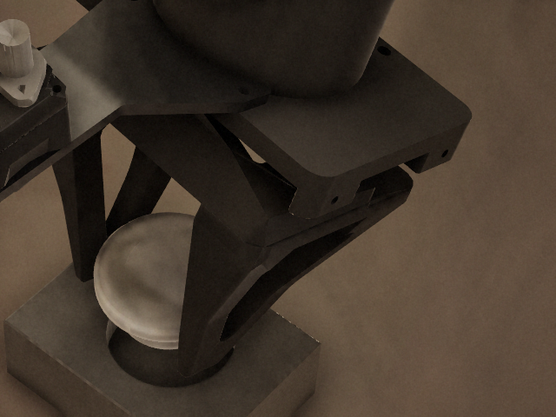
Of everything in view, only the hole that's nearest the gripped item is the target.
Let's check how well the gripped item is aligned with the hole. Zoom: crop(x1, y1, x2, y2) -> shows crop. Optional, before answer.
crop(40, 147, 310, 417)
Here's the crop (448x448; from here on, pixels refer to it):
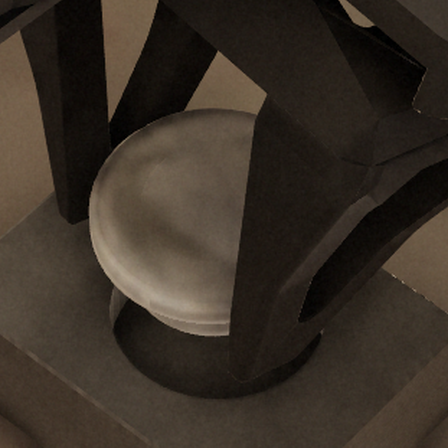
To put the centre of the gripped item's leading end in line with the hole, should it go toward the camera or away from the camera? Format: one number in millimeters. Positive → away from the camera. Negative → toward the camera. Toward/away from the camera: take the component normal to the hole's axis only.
-3
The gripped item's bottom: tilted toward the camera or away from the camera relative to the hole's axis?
Away
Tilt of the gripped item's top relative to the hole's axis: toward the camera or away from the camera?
Toward
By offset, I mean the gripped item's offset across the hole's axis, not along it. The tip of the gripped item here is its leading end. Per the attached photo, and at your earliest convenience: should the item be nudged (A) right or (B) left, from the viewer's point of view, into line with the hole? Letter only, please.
A
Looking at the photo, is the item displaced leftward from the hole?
Yes
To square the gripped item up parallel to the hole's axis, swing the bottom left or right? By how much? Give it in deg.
Left, 2.3°
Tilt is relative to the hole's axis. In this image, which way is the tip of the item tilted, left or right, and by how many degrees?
Right, 2.3 degrees
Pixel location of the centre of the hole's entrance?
[217, 309]
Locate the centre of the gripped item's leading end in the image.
[215, 262]
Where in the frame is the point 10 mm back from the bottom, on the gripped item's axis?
[213, 229]
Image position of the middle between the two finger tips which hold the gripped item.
[174, 287]
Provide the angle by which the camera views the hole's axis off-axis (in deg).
35.9°
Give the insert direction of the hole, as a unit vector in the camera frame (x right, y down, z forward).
[-0.06, 0.64, 0.77]
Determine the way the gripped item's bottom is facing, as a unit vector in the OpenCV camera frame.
[-0.02, 0.59, 0.81]
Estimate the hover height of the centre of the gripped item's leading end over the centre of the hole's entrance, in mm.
10 mm
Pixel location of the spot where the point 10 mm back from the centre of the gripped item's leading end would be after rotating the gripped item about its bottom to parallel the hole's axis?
[216, 226]
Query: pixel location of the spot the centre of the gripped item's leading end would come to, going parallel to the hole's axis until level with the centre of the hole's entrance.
[214, 295]
